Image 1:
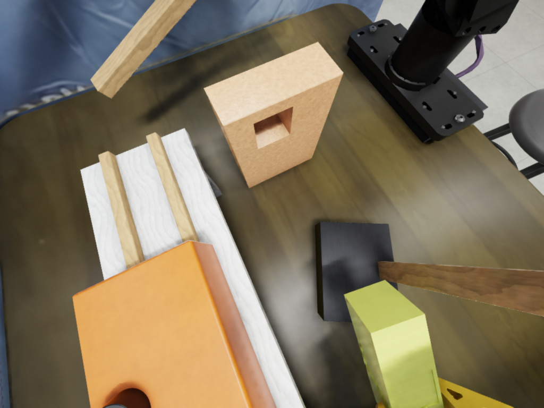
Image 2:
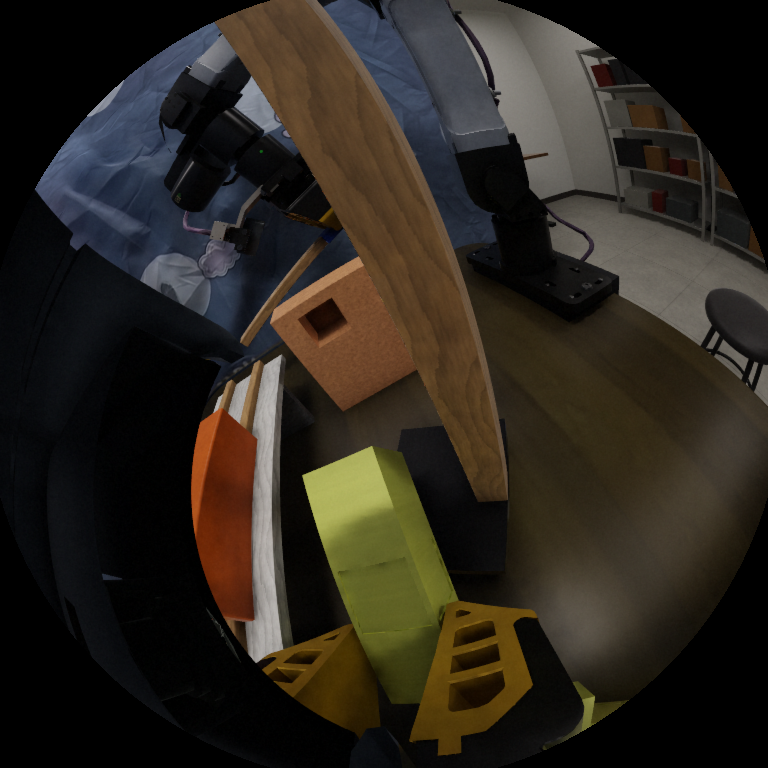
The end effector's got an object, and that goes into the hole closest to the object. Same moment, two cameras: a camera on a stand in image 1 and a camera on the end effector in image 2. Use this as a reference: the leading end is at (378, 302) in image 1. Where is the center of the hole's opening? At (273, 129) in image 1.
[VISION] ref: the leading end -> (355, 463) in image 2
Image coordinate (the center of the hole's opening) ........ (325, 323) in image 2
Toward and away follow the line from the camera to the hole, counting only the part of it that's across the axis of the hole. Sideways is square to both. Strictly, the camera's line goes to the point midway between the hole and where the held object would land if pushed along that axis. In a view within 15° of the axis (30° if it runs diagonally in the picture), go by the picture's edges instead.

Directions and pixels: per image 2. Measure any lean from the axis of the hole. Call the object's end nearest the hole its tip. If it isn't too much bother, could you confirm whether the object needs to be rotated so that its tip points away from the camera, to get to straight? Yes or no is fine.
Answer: Yes
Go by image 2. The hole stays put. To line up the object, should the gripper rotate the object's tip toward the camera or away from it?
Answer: Rotate the tip 26° away from the camera.
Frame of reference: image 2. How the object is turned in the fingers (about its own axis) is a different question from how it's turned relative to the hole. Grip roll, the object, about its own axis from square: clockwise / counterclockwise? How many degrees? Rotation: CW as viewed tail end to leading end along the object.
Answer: Counterclockwise, 6°
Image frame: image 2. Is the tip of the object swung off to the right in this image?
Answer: No.
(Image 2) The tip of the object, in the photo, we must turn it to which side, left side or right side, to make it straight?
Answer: right
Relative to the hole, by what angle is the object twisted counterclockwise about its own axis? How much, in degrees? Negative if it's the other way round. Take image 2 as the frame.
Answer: 5
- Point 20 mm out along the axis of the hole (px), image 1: (285, 149)
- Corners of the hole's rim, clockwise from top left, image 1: (253, 123), (293, 106), (290, 134), (258, 149)
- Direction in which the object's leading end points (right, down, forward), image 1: [-0.32, -0.93, -0.18]
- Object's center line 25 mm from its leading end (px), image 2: (376, 525)
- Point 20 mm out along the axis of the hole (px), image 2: (327, 334)
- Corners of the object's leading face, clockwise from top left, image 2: (302, 475), (372, 445), (401, 452), (343, 476)
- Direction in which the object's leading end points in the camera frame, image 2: [-0.33, -0.84, 0.42]
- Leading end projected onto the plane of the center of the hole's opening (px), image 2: (325, 323)
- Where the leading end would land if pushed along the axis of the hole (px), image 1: (273, 130)
